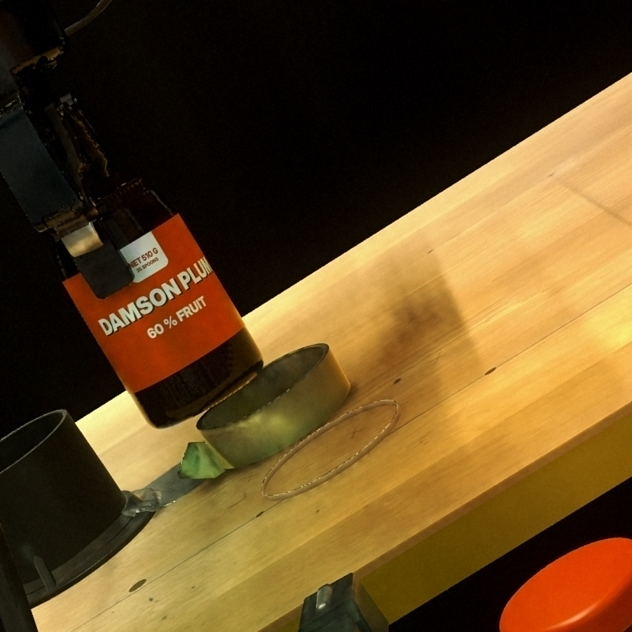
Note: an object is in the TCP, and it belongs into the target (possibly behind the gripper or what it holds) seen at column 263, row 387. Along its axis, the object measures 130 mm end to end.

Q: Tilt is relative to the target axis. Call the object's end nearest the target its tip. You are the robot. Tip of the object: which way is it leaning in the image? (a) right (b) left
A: b

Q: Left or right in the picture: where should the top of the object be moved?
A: Left

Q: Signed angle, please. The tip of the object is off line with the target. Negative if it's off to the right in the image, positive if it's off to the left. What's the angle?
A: 3°

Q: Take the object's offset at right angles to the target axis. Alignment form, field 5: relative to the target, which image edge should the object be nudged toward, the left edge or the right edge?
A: Right edge

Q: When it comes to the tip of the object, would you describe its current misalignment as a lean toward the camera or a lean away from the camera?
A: Toward

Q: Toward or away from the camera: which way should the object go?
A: Toward the camera
